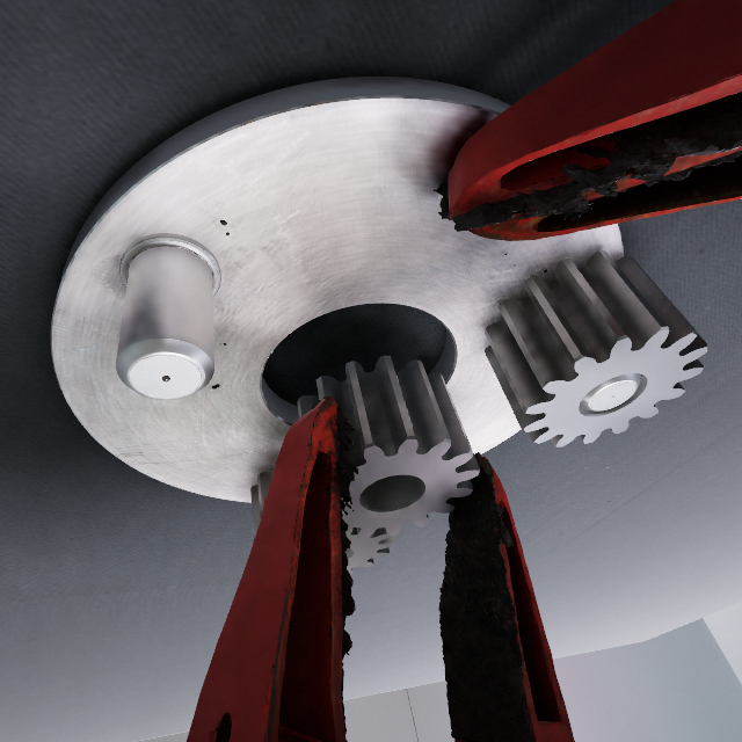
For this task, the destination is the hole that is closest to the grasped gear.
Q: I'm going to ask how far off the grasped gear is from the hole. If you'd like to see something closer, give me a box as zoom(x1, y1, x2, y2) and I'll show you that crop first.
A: zoom(110, 210, 470, 570)
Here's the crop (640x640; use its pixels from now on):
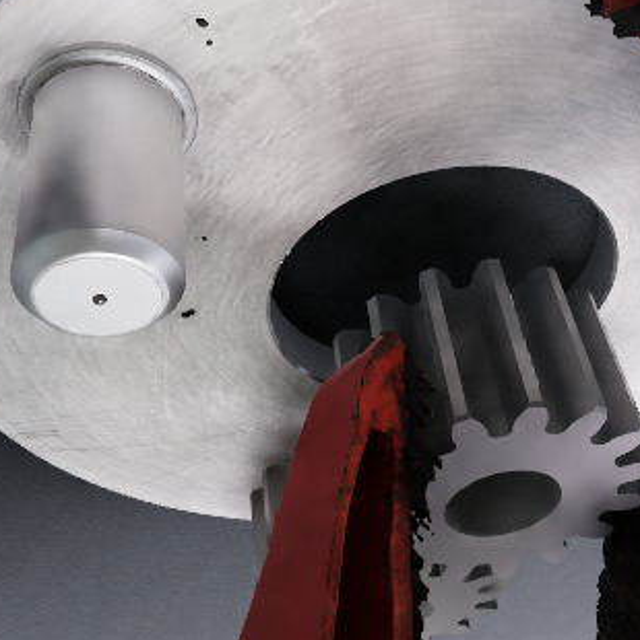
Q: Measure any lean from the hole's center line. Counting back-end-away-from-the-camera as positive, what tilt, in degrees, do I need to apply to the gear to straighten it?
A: 5 degrees
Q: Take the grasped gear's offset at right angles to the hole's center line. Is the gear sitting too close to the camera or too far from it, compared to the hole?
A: Too far
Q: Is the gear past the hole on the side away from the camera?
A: Yes
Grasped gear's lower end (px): (467, 359)
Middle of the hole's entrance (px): (447, 298)
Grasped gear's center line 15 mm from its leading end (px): (487, 441)
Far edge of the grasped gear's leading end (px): (487, 436)
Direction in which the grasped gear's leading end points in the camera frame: [-0.19, -0.70, 0.69]
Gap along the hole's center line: 4.4 mm
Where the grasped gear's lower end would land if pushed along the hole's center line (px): (461, 336)
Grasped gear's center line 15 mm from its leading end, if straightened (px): (489, 445)
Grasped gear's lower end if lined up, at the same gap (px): (453, 322)
